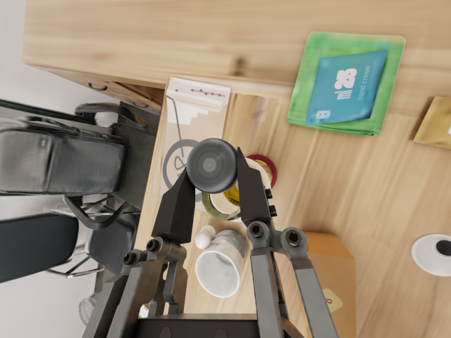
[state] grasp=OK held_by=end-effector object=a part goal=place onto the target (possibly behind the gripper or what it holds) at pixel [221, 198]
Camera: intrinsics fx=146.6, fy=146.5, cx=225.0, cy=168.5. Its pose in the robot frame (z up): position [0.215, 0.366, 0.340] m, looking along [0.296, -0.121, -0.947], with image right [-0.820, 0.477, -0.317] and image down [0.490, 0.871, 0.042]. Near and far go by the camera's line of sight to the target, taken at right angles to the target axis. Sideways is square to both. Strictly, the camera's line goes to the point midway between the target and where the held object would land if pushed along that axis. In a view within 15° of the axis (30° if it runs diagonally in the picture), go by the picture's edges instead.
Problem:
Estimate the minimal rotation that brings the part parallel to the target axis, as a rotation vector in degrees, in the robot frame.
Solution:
[-5, 5, 0]
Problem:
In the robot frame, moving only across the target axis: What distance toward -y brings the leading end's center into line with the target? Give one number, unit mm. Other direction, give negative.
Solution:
-23
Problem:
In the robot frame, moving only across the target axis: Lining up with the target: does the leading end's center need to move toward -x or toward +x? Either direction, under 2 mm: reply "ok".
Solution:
+x
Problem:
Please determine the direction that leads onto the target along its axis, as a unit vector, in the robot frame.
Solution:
[0.00, 0.00, -1.00]
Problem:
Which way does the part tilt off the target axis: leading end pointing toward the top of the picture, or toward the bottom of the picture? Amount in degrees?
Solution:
6° down
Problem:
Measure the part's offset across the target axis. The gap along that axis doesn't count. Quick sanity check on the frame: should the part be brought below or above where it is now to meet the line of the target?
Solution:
Below
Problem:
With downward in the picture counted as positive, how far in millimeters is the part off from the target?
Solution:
-25 mm
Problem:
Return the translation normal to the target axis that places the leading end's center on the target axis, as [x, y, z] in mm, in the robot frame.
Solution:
[10.1, 23.2, 0.0]
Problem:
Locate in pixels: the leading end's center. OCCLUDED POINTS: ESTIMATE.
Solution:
[216, 166]
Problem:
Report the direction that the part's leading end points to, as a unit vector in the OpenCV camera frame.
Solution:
[0.29, 0.08, 0.95]
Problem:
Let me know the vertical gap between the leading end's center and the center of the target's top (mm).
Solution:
3
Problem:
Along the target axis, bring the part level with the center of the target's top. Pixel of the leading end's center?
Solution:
[217, 166]
